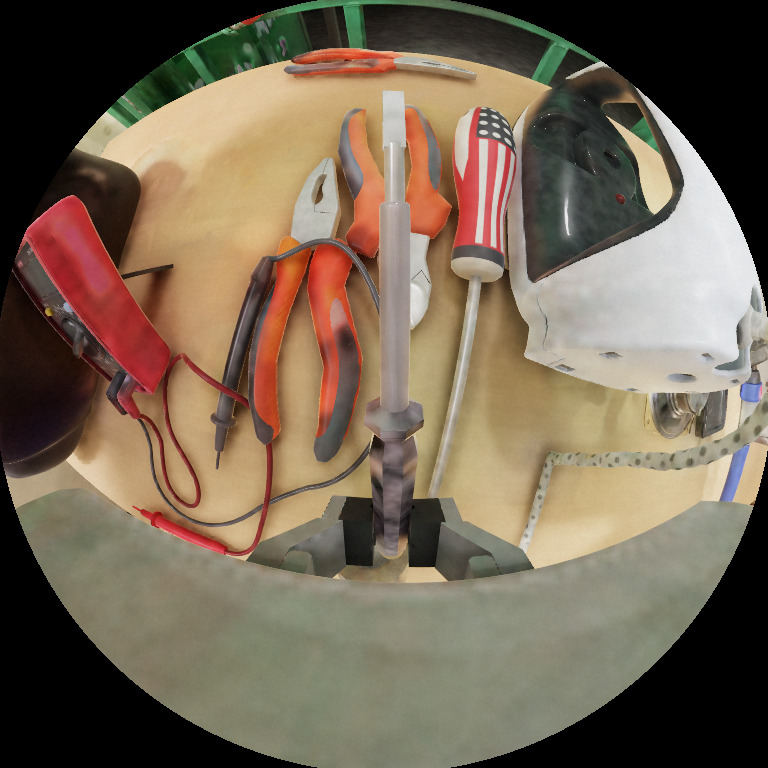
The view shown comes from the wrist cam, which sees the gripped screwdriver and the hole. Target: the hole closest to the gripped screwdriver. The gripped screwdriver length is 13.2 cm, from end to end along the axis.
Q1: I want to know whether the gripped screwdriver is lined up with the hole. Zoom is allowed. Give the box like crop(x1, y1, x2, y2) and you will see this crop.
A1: crop(320, 460, 460, 600)
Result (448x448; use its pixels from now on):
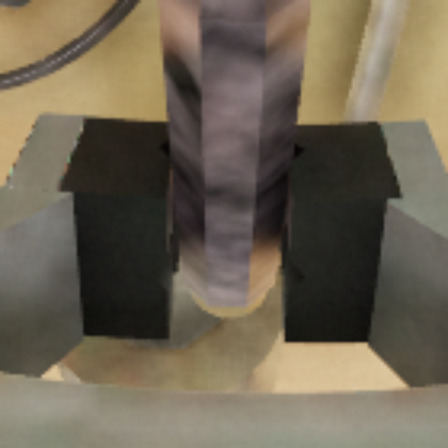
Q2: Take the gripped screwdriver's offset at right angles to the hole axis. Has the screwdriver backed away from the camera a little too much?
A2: No
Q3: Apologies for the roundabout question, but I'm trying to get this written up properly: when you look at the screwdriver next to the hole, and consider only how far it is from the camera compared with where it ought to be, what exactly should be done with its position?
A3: Move it farther from the camera
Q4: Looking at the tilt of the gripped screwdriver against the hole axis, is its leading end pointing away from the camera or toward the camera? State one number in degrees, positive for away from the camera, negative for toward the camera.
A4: +4
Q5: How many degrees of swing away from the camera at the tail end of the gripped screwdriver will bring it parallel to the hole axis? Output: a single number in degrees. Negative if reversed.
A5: +4
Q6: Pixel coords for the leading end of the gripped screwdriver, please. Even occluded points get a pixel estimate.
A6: [228, 285]
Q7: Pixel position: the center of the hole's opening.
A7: [162, 294]
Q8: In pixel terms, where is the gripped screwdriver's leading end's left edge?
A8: [189, 287]
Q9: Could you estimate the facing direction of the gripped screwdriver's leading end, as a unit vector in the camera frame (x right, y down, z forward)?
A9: [0.01, 0.84, 0.54]
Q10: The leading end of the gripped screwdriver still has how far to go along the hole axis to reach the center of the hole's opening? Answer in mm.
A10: 4.6 mm
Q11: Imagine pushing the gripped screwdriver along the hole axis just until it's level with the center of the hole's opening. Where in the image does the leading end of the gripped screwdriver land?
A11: [228, 299]
